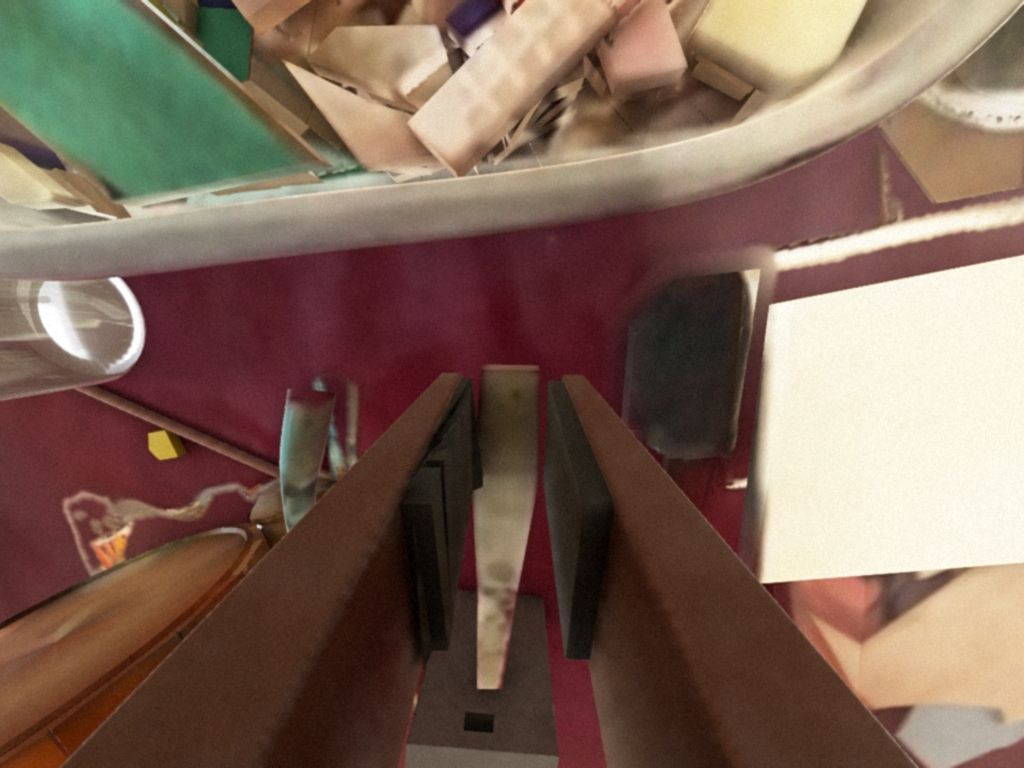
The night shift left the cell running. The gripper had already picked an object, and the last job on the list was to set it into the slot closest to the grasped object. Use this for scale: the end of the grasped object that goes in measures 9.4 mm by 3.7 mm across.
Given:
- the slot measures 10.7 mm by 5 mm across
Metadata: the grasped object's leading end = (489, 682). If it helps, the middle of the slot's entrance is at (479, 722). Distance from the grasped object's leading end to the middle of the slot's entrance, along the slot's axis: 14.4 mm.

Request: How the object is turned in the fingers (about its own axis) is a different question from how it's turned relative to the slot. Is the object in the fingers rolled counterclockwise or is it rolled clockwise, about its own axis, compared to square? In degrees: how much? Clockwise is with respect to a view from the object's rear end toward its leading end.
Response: Counterclockwise, 1 degree
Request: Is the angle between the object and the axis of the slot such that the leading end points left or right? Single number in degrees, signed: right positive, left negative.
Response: 1
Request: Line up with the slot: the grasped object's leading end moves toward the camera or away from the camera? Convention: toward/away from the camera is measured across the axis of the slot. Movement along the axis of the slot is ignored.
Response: Toward
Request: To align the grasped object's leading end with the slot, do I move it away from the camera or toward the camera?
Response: Toward
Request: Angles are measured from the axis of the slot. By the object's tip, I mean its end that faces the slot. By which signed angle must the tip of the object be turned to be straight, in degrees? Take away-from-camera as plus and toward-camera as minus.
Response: -8°
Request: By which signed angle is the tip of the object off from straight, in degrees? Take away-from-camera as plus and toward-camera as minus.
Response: +8°
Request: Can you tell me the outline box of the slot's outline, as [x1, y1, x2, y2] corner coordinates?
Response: [462, 711, 494, 733]
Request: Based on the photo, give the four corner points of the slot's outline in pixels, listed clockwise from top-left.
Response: (465, 711), (494, 714), (493, 733), (462, 730)
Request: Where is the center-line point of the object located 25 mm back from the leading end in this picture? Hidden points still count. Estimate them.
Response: (492, 636)
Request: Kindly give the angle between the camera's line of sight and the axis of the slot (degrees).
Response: 29 degrees
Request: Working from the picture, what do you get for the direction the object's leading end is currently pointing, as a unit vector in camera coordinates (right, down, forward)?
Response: [-0.06, 0.94, 0.35]
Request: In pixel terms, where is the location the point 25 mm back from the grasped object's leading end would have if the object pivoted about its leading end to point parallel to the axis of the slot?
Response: (495, 624)
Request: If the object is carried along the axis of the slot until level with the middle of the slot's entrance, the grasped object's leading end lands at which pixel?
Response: (486, 712)
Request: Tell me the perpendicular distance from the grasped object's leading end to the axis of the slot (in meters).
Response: 0.0038 m
